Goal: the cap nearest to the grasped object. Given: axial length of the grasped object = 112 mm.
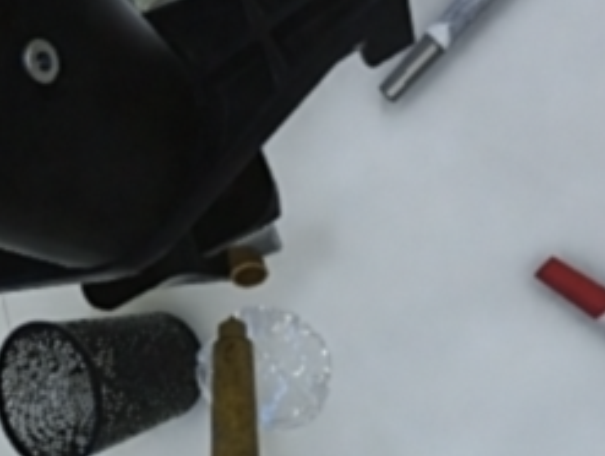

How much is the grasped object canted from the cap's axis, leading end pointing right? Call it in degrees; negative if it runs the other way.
7
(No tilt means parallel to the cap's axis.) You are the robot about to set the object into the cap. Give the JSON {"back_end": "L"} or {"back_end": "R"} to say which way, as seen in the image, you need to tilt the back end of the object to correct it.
{"back_end": "R"}
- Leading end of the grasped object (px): (232, 316)
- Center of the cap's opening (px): (249, 276)
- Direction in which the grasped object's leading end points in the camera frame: [-0.01, -0.79, 0.61]
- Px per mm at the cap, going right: 2.6
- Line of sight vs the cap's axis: 51°
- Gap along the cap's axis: 17.1 mm
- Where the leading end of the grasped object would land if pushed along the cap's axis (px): (226, 279)
